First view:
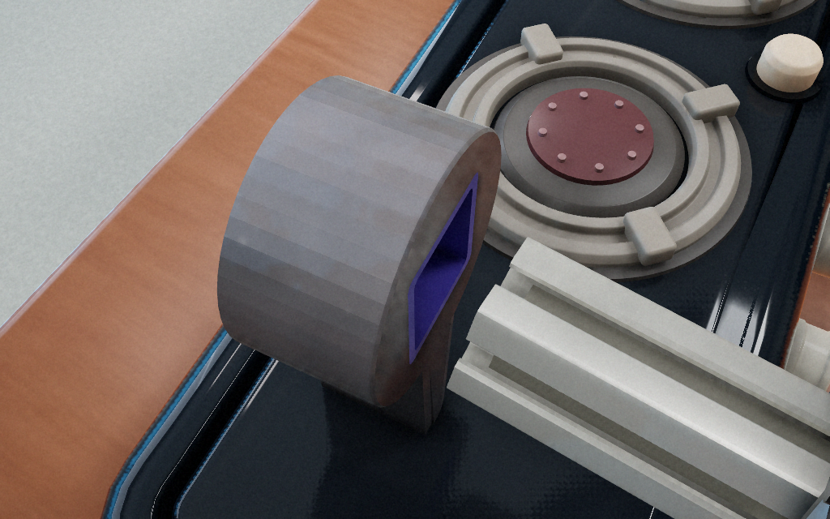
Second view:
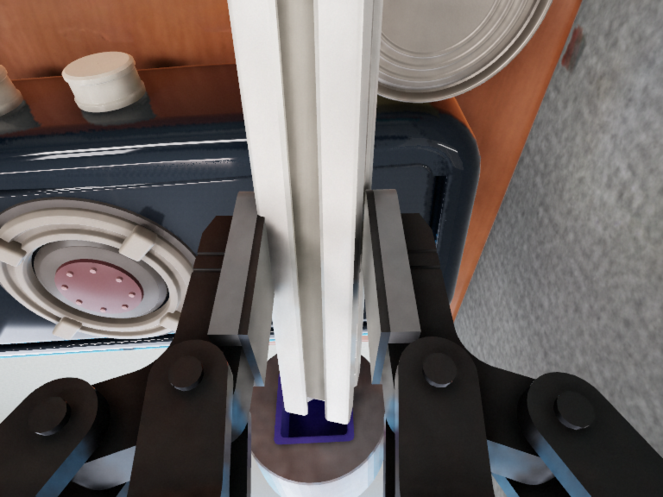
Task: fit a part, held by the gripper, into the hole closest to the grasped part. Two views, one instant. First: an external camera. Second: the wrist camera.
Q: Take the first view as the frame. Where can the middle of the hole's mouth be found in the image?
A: (443, 271)
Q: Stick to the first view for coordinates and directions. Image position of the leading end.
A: (487, 312)
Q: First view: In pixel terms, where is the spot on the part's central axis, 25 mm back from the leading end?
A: (622, 386)
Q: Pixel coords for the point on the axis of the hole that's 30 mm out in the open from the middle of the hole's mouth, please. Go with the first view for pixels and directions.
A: (608, 338)
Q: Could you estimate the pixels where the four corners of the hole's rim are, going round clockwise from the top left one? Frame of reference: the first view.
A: (473, 184), (466, 259), (414, 352), (414, 285)
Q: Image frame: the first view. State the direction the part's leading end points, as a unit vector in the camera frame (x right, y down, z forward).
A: [-0.86, -0.47, 0.20]
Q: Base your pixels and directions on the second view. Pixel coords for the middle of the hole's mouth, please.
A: (314, 403)
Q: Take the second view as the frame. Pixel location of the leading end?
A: (323, 388)
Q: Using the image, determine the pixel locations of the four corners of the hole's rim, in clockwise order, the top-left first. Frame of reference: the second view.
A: (284, 375), (344, 372), (347, 434), (280, 437)
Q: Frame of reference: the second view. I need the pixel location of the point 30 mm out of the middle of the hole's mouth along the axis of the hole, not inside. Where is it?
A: (304, 359)
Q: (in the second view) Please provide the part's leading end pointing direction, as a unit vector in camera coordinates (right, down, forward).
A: [0.01, 0.77, 0.63]
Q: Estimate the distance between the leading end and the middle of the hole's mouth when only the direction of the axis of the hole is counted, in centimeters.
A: 1.02 cm
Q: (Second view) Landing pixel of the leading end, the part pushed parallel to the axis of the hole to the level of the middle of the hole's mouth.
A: (326, 402)
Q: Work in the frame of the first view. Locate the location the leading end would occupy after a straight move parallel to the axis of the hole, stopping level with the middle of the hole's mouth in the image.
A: (432, 289)
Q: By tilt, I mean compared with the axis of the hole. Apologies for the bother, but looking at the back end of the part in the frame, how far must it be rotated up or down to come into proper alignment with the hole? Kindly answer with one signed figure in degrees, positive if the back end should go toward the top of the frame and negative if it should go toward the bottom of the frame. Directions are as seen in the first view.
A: +6°
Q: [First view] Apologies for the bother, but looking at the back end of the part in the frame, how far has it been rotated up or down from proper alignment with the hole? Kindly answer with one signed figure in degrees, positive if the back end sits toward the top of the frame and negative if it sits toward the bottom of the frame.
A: -6°
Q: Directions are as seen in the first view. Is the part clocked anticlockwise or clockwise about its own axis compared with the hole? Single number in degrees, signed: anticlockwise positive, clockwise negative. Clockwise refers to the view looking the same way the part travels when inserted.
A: -14
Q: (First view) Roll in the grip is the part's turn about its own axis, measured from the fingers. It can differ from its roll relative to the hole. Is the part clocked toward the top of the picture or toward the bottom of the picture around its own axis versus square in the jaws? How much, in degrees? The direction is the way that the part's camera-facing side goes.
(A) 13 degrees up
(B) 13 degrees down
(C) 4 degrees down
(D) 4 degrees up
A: A
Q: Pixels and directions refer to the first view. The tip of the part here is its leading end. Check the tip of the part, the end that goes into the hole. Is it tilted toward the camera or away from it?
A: Toward the camera
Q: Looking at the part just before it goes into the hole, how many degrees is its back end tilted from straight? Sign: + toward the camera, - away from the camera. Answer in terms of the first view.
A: -3°
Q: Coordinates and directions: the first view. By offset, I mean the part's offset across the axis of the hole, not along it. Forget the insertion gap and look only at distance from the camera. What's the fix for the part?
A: Move it away from the camera.
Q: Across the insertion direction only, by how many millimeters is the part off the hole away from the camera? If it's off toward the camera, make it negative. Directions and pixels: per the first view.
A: -1.9 mm
